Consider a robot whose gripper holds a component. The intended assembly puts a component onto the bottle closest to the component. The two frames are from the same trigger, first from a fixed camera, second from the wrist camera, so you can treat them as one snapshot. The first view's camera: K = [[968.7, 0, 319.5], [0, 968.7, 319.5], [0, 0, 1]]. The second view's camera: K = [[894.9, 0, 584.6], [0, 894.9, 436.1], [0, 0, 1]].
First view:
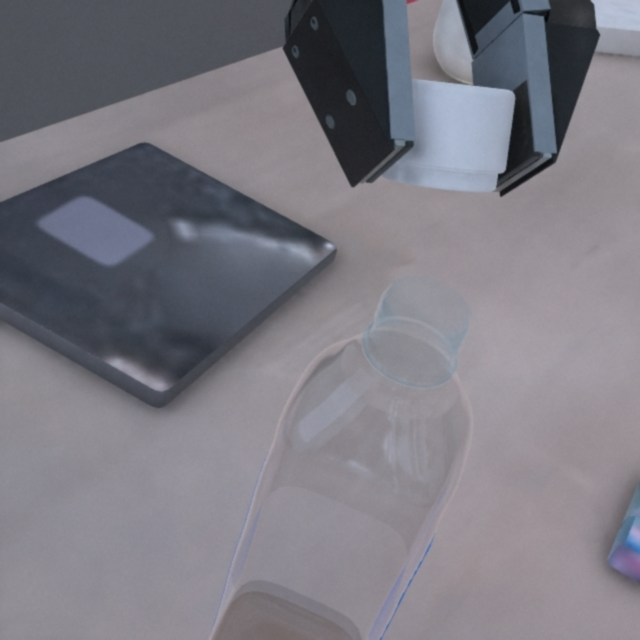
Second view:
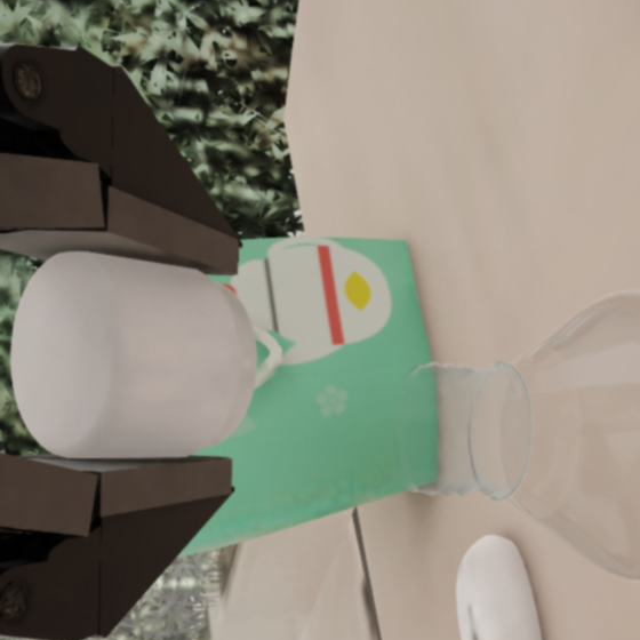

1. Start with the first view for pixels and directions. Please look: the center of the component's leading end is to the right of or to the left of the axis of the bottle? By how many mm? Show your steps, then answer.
Leading end at [437, 182], bottle at [426, 310]
Gap along the axis ≈ 41.5 mm
Pushed straight on, it lands at [391, 304]
Its miss has a component of 35.1 px to the left
Scale that way ≈ 3.56 px/mm
Offset = 35.1 / 3.56 = 9.9 mm
Answer: 9.9 mm left

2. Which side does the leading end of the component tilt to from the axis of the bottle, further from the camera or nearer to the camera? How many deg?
23° nearer

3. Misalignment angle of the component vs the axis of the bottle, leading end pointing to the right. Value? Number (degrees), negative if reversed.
13

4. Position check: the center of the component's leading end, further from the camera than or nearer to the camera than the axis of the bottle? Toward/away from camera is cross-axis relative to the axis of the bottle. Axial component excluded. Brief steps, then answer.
The first view: leading end at [437, 182], bottle at [426, 310]
The second view: leading end at [204, 364], bottle at [424, 429]
Let g be the gap along the axis, d the offset away from the first view's camera, and s the offset to the right in the first view
s ≈ -9.8 mm
In the first view it looks 30.9 mm out along the axis: 0.8 g + 0.6 d + 0.01 s = 30.9
In the second view it looks 38.1 mm out along the axis: 0.94 g - 0.3 d + 0.19 s = 38.1
Solving: g = 41.4 mm, d = -3.5 mm
Answer: Nearer
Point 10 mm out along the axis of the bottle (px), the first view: [437, 283]
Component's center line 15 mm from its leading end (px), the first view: [446, 122]
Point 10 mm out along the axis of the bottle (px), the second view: [375, 427]
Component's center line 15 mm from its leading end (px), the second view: [120, 358]
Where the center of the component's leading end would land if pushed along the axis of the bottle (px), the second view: [430, 377]
